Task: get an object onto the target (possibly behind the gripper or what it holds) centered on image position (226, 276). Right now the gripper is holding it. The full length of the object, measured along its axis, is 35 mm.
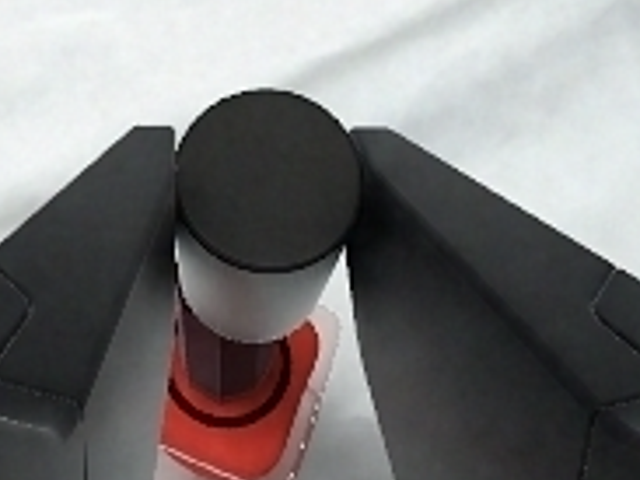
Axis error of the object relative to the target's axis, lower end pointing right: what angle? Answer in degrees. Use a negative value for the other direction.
-1
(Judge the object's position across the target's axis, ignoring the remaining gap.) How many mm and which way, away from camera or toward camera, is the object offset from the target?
0.7 mm away from the camera.
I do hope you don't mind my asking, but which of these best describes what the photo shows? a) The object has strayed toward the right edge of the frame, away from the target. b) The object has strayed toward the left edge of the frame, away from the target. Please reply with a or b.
a
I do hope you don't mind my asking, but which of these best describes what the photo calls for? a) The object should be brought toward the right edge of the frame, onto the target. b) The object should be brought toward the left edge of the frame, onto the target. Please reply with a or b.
b
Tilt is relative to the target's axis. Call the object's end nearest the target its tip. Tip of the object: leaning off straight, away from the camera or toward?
Away
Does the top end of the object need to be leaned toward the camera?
No
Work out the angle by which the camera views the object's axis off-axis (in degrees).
13
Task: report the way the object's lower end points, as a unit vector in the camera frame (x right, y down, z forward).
[0.03, 0.43, 0.90]
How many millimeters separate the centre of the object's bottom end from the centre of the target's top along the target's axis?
1.4 mm
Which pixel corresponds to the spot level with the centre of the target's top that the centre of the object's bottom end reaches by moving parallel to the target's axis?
(251, 272)
